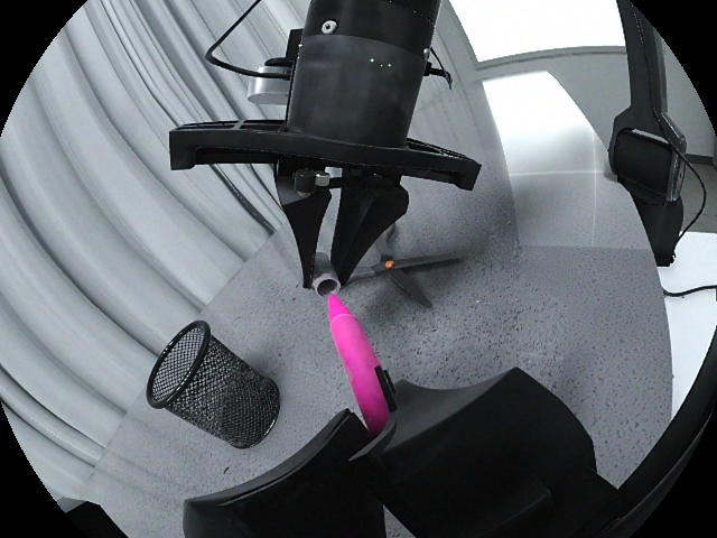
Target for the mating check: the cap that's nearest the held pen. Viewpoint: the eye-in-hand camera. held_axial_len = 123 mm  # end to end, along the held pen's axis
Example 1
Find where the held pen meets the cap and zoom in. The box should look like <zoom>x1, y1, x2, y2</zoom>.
<zoom>280, 240, 400, 360</zoom>
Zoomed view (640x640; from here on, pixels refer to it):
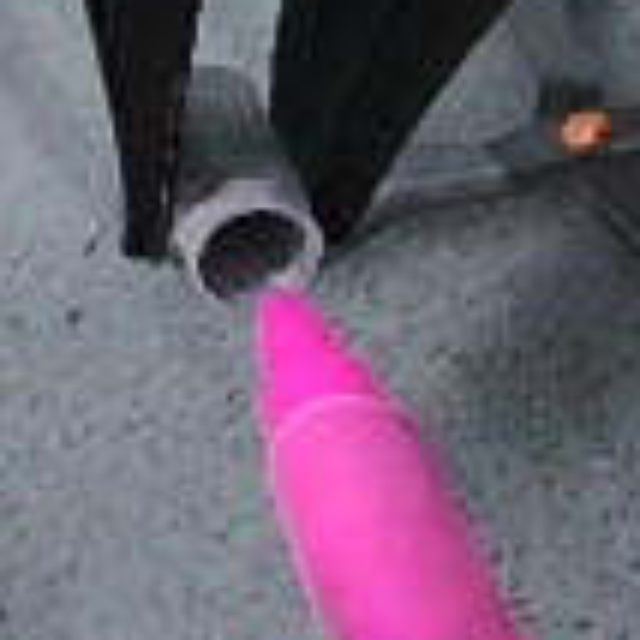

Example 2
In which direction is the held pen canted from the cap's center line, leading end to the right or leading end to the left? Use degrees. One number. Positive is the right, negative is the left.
0

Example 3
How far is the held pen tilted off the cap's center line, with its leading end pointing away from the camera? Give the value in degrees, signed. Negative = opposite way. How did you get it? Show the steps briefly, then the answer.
Leading end at (274,293)
30 mm back along its center line: (354,488)
If it were straight, that would be at (350,481)
The difference has a component of 8.1 px further from the camera
At about 7.61 px/mm, that's 8.1 / 7.61 = 1.1 mm
Its rear end leans asin(1.1 / 30) = 2° that way, so its leading end points nearer to the camera
Answer: -2
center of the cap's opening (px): (254,258)
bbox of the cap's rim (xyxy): [197, 210, 310, 306]
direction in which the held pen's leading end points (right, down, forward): [-0.32, -0.52, 0.79]
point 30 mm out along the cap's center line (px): (326,439)
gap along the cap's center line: 4.0 mm
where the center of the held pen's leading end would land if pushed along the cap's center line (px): (266,272)
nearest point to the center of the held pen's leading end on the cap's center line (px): (262,279)
